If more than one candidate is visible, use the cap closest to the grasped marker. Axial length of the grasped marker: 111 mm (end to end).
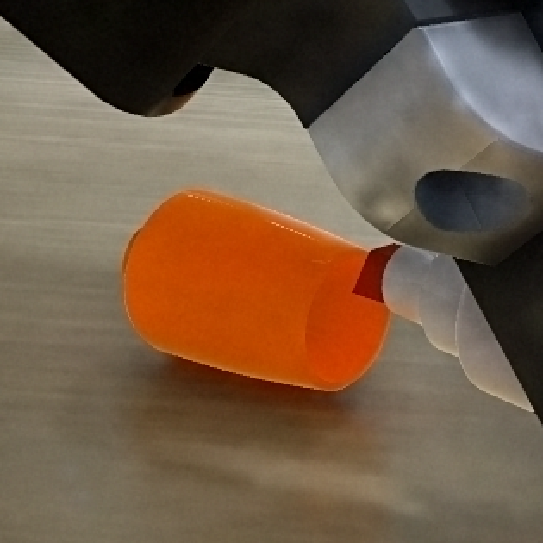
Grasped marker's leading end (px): [364, 275]
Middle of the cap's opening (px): [347, 320]
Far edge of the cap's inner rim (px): [383, 330]
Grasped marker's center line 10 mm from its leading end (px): [437, 297]
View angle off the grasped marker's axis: 47.8 degrees
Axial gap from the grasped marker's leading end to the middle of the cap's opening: 2 mm
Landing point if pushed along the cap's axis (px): [349, 271]
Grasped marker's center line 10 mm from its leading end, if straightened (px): [443, 297]
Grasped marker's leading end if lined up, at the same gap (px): [361, 325]
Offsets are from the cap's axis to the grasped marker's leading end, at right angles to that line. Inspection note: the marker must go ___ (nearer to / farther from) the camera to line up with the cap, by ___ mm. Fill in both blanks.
Farther from, 2 mm
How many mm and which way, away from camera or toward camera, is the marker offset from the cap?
2 mm toward the camera.
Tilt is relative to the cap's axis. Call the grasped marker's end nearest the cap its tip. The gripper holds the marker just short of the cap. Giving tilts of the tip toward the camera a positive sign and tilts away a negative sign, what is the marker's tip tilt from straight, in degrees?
-5.0°
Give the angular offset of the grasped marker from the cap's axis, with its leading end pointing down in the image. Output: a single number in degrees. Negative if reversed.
-1.1
